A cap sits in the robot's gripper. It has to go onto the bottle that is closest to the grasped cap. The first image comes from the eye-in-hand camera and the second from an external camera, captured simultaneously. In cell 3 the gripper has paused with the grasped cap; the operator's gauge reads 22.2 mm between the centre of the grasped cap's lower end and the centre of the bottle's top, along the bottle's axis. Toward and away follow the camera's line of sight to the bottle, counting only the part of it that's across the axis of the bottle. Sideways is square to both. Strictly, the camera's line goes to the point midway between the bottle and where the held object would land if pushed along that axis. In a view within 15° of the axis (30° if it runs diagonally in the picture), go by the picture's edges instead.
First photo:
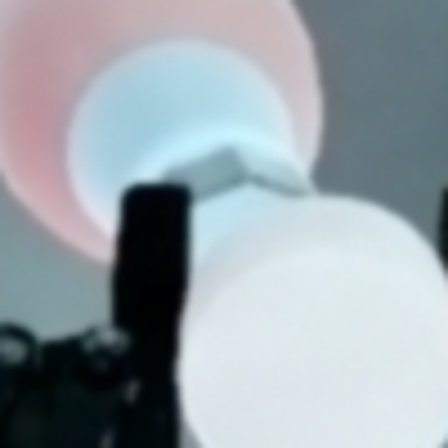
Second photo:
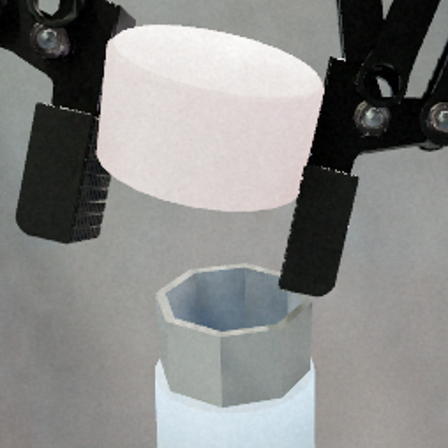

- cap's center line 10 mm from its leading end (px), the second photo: (213, 100)
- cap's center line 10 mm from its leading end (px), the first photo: (323, 355)
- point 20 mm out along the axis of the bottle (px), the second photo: (231, 179)
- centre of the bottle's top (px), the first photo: (245, 266)
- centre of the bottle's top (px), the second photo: (234, 297)
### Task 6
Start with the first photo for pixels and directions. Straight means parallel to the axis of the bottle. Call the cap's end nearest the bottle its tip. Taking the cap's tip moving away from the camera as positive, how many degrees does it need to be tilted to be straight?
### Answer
-6°
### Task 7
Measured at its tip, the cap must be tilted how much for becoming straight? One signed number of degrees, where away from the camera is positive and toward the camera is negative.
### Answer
-6°
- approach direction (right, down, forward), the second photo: [-0.07, 0.88, 0.48]
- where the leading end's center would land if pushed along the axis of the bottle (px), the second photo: (208, 298)
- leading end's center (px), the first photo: (318, 321)
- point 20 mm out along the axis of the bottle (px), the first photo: (278, 323)
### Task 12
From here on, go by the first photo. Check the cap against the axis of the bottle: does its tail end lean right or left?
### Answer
left
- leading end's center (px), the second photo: (203, 165)
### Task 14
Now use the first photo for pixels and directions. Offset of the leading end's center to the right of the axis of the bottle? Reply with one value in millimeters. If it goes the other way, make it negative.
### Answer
+3.8
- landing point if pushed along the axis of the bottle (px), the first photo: (277, 258)
